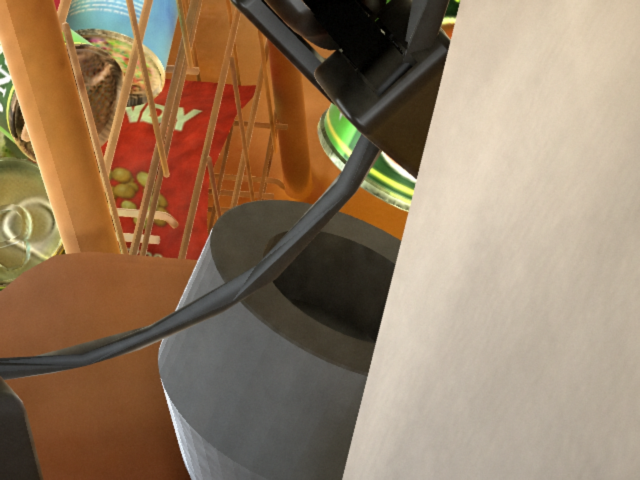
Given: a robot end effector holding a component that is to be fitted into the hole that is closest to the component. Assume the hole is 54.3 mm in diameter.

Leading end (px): [404, 164]
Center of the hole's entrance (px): [348, 285]
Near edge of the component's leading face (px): [384, 202]
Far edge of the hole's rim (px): [367, 247]
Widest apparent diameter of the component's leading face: 190 px
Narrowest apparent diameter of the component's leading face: 81 px
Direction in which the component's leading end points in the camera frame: [-0.39, 0.78, 0.48]
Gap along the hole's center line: 44 mm
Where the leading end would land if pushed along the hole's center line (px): [342, 286]
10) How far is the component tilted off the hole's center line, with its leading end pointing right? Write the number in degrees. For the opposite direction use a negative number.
-1
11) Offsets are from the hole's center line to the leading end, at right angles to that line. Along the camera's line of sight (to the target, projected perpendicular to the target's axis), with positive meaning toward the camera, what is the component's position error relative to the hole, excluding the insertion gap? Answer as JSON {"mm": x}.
{"mm": 2}
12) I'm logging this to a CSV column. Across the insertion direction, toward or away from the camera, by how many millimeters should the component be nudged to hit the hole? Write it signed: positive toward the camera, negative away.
-2
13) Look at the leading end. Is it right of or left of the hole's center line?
Left
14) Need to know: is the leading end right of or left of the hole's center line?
Left
